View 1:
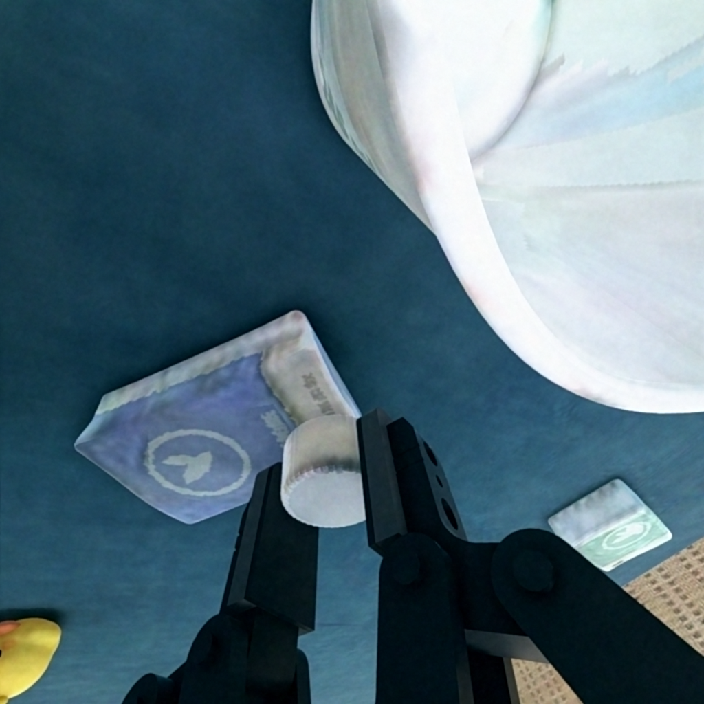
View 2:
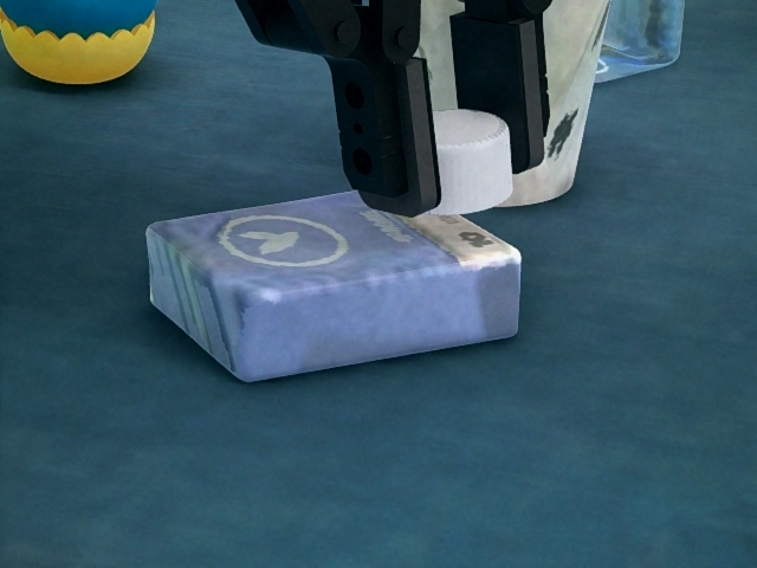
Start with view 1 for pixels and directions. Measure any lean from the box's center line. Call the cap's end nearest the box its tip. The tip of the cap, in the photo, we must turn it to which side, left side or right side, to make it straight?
left

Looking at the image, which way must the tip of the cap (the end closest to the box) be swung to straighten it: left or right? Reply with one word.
left

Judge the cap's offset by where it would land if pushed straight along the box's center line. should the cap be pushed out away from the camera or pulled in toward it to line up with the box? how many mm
pushed out away from the camera, 7 mm

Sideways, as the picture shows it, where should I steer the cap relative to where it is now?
Further left
